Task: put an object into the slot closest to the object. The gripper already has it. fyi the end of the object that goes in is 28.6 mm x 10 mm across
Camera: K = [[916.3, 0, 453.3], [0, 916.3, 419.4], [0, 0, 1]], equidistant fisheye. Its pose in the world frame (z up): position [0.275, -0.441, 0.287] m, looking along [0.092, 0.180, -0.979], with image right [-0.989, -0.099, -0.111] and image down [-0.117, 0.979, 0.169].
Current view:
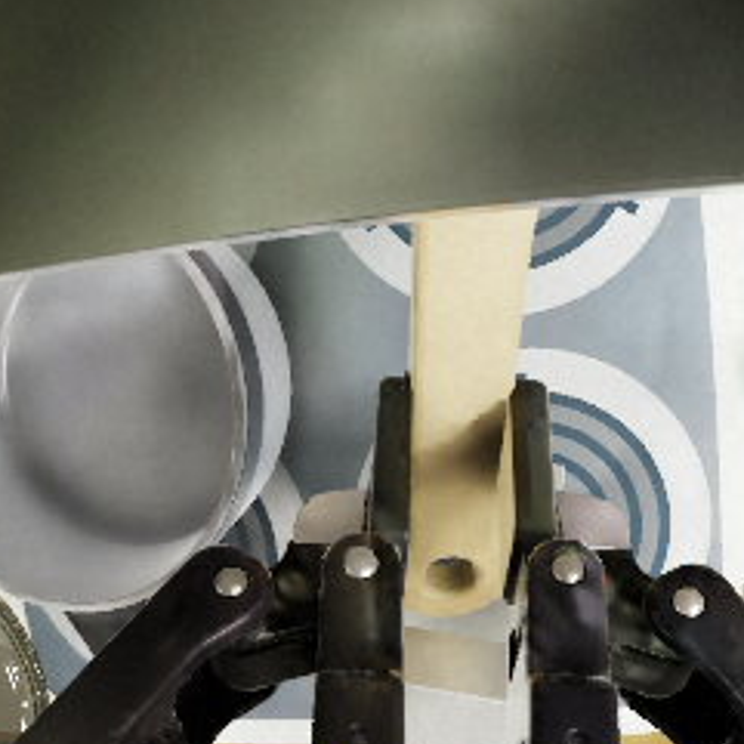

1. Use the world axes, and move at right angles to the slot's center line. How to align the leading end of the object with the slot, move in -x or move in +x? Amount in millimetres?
0.2 mm +x

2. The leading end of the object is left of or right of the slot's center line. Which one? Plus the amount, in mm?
0.2 mm right

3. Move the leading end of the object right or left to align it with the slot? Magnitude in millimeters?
0.2 mm left

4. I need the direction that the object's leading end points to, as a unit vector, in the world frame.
[0.02, 0.88, -0.48]

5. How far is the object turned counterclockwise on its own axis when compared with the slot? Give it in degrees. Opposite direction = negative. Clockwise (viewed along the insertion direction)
16

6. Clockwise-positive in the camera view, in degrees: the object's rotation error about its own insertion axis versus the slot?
-16°

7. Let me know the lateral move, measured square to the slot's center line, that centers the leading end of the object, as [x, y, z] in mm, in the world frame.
[0.2, 0.4, 0.7]

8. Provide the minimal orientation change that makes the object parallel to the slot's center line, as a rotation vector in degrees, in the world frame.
[0, -1, -1]

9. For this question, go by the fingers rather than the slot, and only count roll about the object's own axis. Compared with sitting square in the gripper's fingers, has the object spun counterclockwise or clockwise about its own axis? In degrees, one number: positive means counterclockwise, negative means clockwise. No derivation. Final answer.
7

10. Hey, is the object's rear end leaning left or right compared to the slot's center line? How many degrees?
1° left

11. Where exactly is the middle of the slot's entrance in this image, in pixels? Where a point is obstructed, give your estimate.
[442, 606]

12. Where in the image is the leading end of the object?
[444, 603]

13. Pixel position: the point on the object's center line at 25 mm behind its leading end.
[449, 527]

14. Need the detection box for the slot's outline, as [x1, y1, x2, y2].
[364, 570, 518, 644]

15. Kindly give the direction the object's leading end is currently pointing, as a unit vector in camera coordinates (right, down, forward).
[-0.05, 0.78, 0.63]

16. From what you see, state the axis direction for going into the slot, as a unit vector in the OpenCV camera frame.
[-0.07, 0.77, 0.63]

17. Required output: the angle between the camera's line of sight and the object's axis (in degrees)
40

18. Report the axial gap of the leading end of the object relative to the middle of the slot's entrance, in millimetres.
0.4

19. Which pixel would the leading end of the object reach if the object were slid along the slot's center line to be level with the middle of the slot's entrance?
[444, 604]
